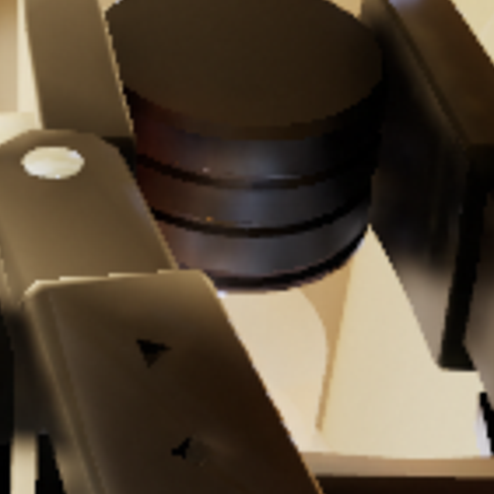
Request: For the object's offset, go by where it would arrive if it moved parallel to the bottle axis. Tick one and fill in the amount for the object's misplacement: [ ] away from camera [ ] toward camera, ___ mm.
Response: Away from camera, 5.0 mm
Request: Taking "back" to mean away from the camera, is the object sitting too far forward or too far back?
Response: too far back
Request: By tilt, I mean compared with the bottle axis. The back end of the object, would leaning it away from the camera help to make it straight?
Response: No
